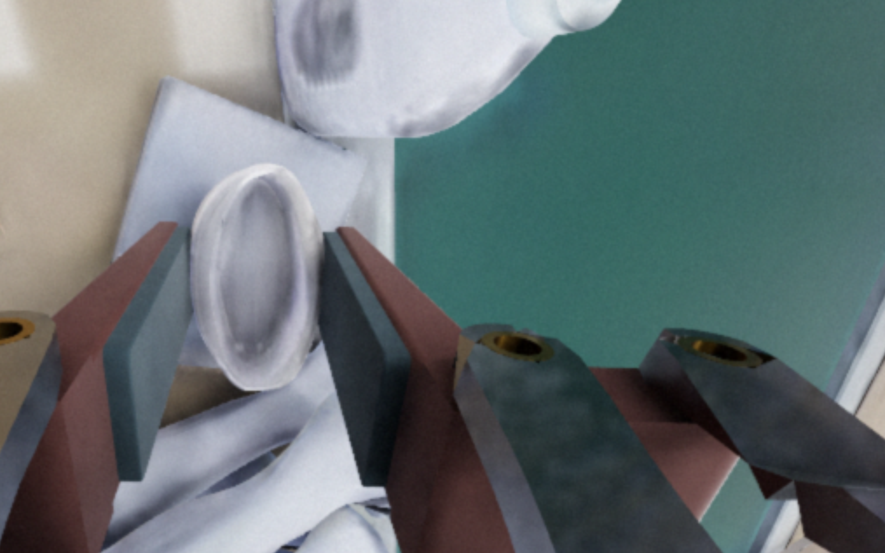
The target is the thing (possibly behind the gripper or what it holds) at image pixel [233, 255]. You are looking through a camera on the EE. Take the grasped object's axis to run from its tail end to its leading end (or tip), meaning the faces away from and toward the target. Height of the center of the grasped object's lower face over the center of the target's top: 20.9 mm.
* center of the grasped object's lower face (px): x=247, y=268
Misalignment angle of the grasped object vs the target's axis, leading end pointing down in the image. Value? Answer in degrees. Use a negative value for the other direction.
-1
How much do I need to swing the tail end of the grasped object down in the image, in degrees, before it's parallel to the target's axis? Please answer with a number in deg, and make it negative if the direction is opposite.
-1
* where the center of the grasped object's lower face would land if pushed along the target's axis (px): x=220, y=250
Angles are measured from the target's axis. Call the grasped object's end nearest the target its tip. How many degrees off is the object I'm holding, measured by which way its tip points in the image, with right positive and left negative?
12°
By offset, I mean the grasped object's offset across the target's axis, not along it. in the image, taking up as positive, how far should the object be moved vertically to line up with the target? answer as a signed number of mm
-1.6 mm
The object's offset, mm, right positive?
-3.9 mm
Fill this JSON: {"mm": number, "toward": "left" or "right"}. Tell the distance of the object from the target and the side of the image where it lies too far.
{"mm": 3.9, "toward": "left"}
